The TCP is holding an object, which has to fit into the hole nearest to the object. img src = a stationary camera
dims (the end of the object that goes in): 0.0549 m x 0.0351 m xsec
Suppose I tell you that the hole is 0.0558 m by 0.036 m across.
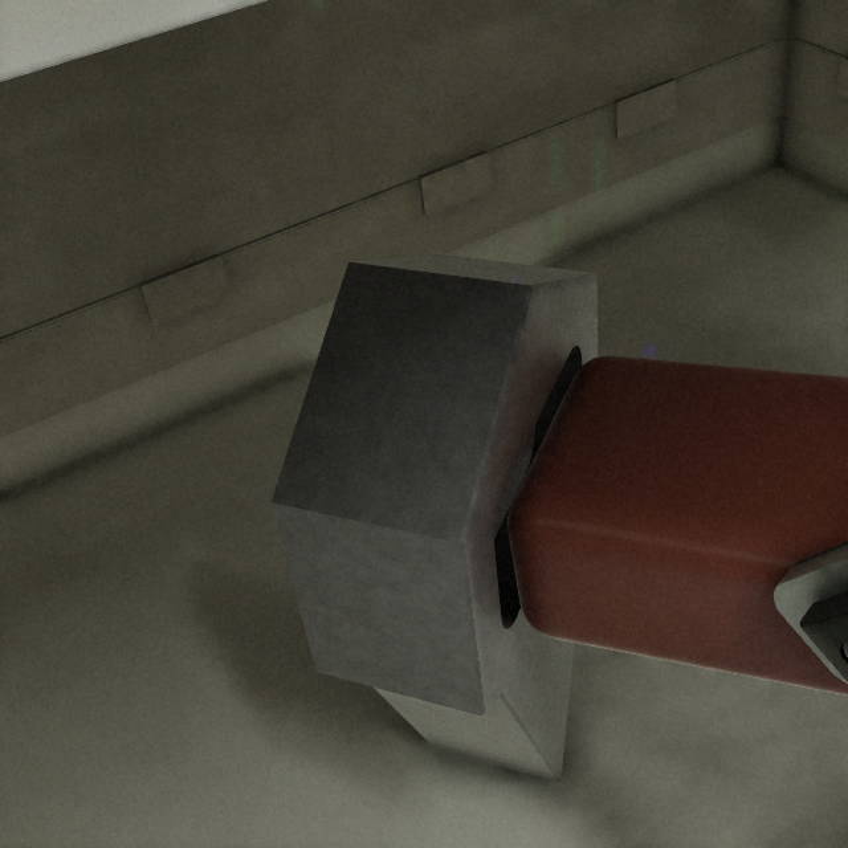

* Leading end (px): (547, 486)
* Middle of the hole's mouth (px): (544, 482)
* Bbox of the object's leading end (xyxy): [498, 359, 586, 623]
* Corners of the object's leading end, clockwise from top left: (575, 359), (586, 463), (517, 623), (498, 515)
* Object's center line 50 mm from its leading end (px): (808, 523)
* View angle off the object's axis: 73°
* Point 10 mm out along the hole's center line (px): (592, 492)
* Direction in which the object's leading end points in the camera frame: [-0.91, -0.11, 0.40]
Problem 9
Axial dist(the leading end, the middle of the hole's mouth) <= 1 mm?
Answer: Yes
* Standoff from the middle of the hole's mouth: 0.8 mm
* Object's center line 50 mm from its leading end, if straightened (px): (807, 536)
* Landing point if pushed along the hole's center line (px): (543, 486)
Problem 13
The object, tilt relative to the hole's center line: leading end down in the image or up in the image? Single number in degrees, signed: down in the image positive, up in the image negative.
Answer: +3
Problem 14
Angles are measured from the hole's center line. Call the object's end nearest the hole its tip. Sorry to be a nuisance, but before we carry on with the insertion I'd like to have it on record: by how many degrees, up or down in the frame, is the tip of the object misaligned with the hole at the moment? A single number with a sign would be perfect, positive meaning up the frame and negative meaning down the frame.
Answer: -3°
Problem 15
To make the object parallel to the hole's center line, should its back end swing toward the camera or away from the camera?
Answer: Away
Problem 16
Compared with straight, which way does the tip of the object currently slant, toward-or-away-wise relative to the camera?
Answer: Away from the camera
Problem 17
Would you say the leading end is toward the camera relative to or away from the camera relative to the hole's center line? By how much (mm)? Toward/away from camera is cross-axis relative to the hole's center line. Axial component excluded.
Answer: Away, 0.1 mm
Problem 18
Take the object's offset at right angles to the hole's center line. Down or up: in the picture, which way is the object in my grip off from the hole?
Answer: down
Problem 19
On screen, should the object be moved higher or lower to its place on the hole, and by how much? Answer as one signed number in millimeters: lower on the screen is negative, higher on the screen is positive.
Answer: +0.6 mm
